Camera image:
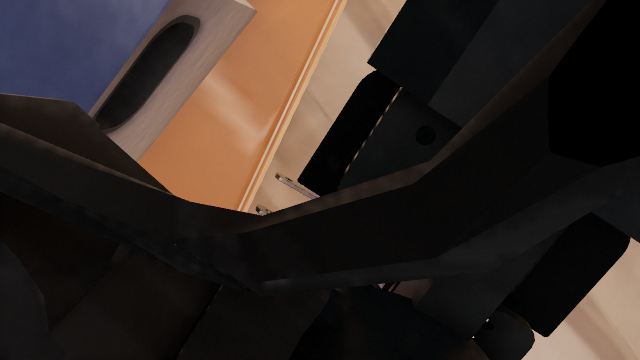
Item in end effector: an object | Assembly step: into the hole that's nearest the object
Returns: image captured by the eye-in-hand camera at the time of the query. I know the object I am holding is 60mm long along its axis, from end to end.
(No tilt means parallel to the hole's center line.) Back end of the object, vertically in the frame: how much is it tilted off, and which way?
12°, up
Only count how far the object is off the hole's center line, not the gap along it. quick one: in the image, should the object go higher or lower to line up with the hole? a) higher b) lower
a
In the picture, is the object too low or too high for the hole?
It's too low in the picture.
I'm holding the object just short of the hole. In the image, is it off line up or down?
down
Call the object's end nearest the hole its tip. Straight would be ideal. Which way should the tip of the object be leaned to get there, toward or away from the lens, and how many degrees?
Away from the lens, 6°
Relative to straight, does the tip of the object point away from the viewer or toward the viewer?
toward
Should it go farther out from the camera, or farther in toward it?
Farther out from the camera, 1.7 mm.
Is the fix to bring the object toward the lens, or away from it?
Away from the lens, 1.7 mm.
